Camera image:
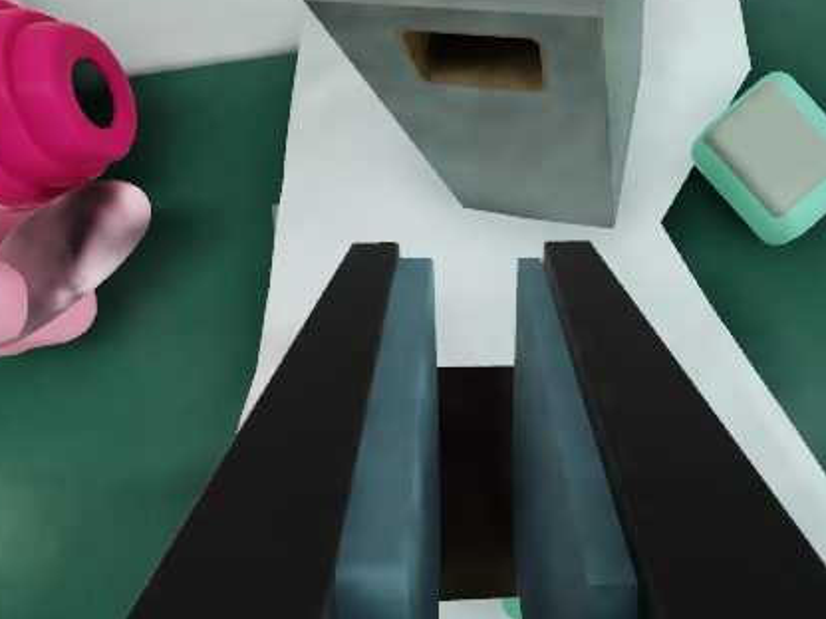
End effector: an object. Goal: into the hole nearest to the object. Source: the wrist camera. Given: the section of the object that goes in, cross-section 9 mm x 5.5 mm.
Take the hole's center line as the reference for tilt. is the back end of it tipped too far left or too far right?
right

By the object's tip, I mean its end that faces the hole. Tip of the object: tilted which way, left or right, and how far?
11° to the left

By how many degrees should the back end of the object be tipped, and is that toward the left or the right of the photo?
11°, toward the left.

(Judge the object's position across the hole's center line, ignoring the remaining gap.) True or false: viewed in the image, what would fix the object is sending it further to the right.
False

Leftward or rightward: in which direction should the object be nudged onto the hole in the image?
Leftward
